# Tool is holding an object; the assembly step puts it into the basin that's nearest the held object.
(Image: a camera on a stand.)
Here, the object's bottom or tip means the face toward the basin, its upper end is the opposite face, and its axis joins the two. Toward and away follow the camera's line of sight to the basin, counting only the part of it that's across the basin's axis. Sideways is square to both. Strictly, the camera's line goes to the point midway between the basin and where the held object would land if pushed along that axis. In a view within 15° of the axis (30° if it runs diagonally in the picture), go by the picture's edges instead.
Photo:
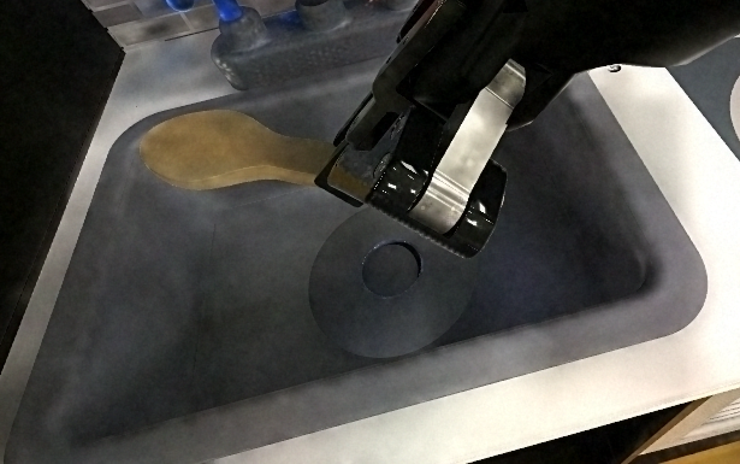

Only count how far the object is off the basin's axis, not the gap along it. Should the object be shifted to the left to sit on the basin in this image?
No
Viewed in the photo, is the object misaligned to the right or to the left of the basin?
Left
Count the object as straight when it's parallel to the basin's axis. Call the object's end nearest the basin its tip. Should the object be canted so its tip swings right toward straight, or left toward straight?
Right
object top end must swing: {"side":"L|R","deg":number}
{"side":"L","deg":6}
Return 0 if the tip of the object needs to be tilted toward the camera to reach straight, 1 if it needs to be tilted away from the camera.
0
